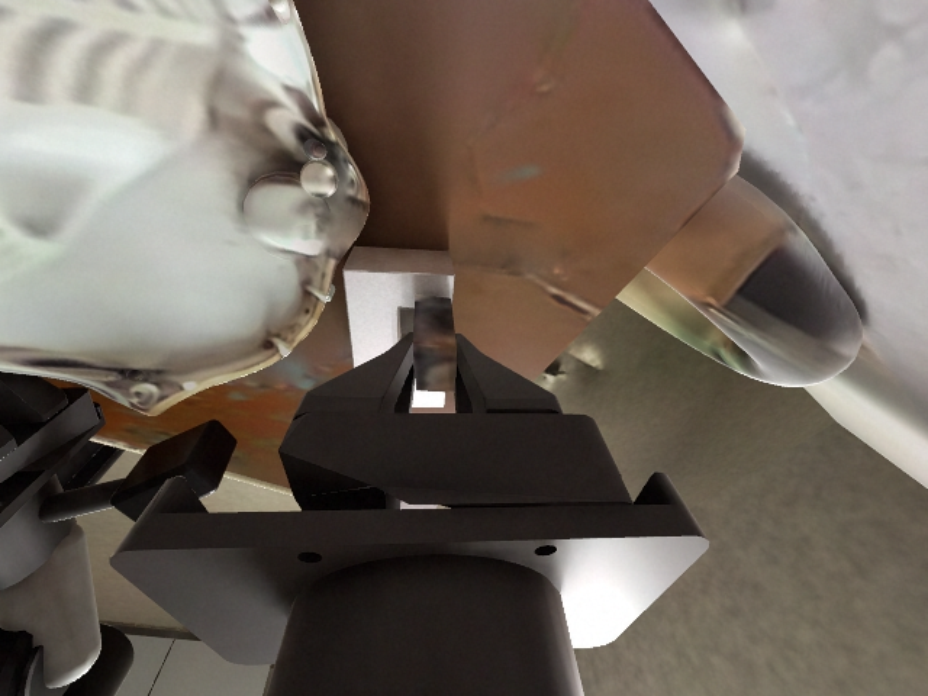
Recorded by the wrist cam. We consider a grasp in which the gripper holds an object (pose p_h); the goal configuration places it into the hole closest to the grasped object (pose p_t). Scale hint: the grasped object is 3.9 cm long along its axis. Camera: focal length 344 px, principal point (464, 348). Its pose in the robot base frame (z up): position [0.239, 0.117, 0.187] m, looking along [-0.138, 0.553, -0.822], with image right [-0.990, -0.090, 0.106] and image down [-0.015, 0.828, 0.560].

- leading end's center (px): (432, 320)
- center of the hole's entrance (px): (418, 334)
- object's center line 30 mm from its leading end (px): (435, 352)
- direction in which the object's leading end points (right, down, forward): [-0.11, -0.53, 0.84]
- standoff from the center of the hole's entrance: 1 mm
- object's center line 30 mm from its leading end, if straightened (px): (435, 354)
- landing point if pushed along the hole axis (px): (432, 319)

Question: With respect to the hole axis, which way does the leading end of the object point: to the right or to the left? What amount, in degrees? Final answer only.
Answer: 0°

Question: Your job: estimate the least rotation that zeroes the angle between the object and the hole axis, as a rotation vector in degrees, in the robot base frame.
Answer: [-2, 0, 0]

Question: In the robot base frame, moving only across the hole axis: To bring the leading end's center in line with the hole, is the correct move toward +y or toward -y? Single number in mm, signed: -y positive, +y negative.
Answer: -9

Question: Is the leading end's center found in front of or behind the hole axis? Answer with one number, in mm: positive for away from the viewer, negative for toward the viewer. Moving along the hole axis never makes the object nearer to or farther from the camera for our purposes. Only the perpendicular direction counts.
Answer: -9

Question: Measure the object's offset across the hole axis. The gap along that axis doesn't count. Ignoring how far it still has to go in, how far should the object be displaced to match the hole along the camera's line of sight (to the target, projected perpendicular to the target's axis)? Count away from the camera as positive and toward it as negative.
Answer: +9 mm
